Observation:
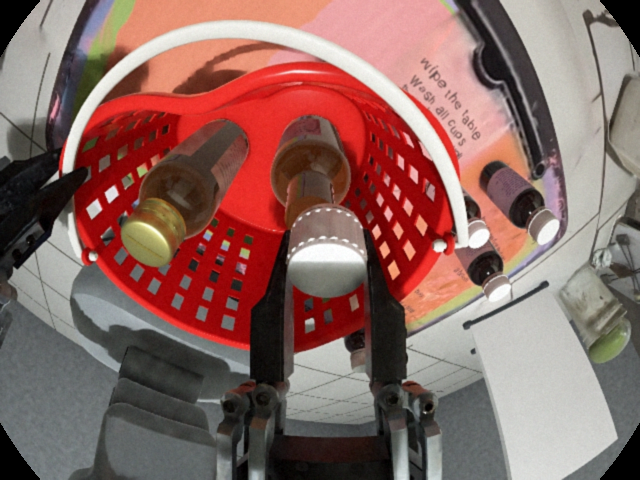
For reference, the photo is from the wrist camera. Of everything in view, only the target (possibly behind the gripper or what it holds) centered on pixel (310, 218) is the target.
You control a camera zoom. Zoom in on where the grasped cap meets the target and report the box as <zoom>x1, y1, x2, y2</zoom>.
<zoom>280, 150, 430, 300</zoom>
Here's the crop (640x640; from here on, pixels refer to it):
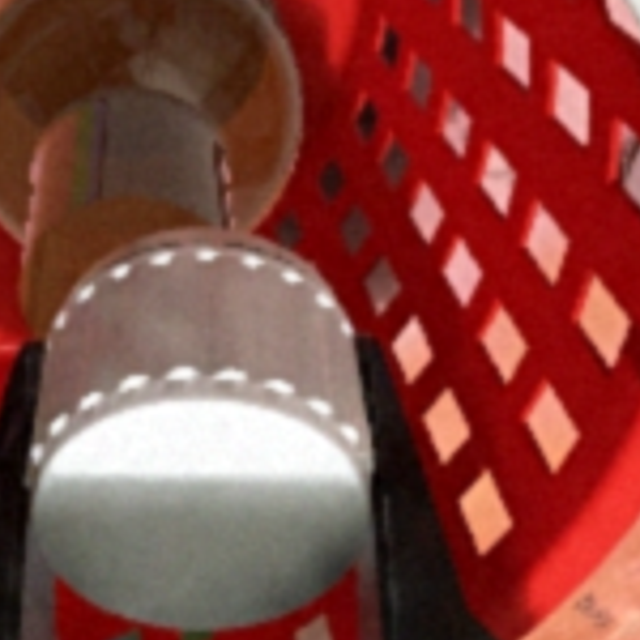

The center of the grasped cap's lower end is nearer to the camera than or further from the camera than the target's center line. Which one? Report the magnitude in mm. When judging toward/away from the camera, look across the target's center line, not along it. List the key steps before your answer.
Leading end at (201, 350), target at (130, 294)
Gap along the axis ≈ 5.6 mm
Pushed straight on, it lands at (198, 318)
Its miss has a component of 27.6 px further from the camera
Scale that way ≈ 7.47 px/mm
Offset = 27.6 / 7.47 = 3.7 mm
Answer: Further, 3.7 mm

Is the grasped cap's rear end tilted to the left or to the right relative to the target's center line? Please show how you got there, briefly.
Leading end at (201, 350)
20 mm back along its center line: (200, 485)
If it were straight, that would be at (214, 486)
The difference has a component of 13.3 px to the left
At about 10.95 px/mm, that's 13.3 / 10.95 = 1.2 mm
Its rear end leans asin(1.2 / 20) = 3° that way, so its leading end points to the right
Answer: Left

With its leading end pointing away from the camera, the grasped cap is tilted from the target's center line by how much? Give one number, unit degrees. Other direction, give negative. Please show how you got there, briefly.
If it were straight, the grasped cap would be seen about 38° from end-on
It's seen about 38° from end-on
Its rear end leans 38 - 38 = 0°
Answer: 0
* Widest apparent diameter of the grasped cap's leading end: 293 px
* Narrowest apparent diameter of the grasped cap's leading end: 231 px
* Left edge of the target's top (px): (18, 300)
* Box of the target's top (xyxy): [21, 197, 241, 379]
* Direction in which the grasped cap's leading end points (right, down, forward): [0.03, -0.64, 0.77]
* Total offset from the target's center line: 8.1 mm
